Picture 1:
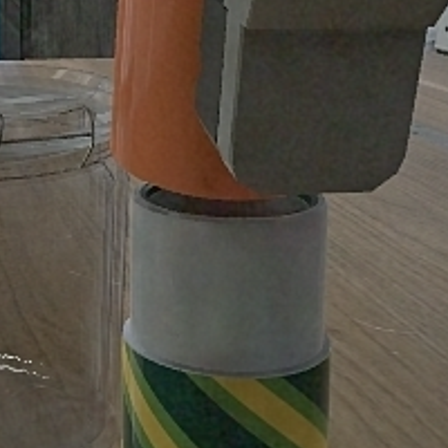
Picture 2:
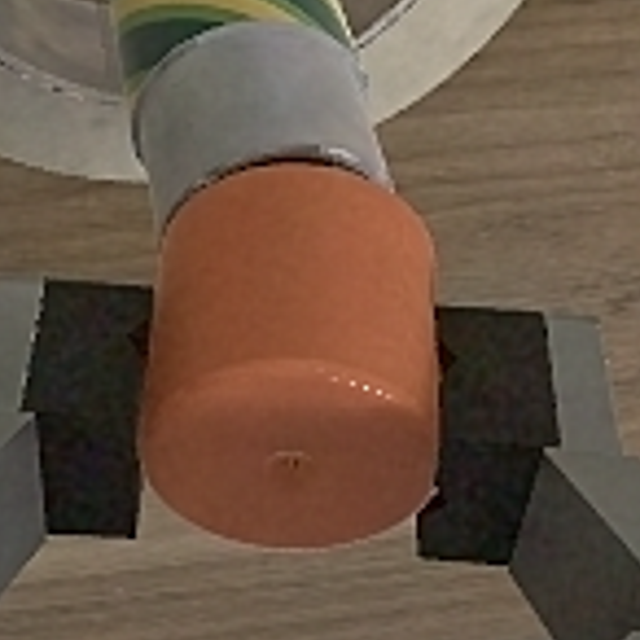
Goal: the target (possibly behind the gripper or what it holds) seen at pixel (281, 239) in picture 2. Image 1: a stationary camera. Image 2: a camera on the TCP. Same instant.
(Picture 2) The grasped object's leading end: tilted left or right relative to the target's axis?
right
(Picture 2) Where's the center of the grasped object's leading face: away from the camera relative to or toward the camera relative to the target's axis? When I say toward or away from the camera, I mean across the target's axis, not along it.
toward
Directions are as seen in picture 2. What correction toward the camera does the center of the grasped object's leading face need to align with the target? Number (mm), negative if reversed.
-1.4
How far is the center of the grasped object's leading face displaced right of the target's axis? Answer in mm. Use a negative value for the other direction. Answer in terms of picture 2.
0.9
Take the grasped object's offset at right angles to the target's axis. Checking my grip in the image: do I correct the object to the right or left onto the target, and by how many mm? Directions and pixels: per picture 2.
Left, 0.9 mm
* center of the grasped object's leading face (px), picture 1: (215, 153)
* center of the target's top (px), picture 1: (227, 194)
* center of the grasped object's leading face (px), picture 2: (297, 265)
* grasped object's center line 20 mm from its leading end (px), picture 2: (291, 429)
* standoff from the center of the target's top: 5.2 mm
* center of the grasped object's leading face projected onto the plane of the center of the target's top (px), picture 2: (287, 228)
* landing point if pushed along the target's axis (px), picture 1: (214, 193)
